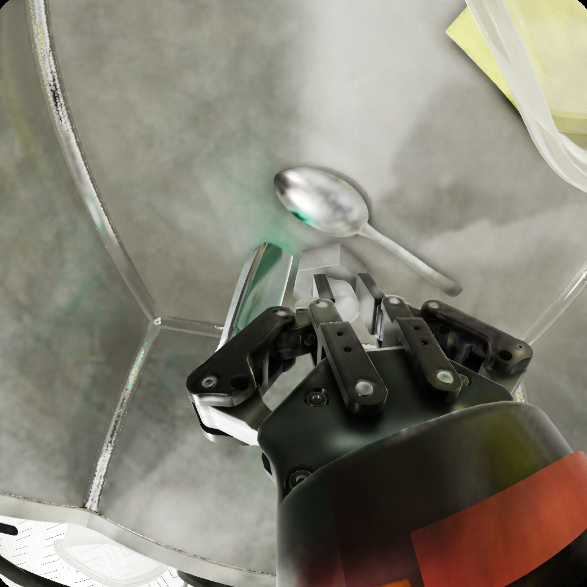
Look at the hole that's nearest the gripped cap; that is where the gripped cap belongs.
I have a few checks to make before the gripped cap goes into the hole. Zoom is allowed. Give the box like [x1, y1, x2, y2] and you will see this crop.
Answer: [290, 240, 400, 350]
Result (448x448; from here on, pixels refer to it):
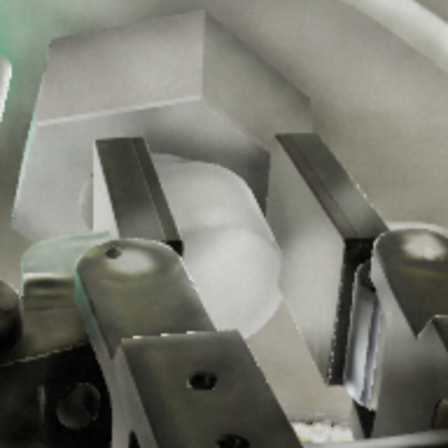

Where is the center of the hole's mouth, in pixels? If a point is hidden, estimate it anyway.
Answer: [157, 208]

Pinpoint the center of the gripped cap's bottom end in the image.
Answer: [186, 225]

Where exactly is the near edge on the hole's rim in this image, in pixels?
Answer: [160, 153]

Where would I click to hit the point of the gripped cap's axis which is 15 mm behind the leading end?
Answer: [208, 279]

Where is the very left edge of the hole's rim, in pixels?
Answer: [78, 203]

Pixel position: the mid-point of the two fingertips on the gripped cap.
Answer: [201, 206]

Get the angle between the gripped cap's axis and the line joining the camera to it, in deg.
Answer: 35°

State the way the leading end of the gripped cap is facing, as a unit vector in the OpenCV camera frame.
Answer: [-0.09, -0.53, 0.85]

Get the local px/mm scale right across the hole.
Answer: 6.1

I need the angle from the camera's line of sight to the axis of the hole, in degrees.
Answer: 49°

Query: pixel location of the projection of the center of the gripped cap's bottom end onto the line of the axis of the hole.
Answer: [156, 229]

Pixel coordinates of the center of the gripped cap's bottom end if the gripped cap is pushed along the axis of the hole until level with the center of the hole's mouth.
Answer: [187, 205]

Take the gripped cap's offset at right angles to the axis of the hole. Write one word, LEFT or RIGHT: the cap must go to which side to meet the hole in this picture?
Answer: LEFT

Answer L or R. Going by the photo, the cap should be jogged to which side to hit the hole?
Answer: L

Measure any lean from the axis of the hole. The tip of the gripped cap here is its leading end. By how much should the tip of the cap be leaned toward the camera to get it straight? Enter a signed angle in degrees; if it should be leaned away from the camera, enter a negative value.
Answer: 17°

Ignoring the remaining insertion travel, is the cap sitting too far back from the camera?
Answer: No.
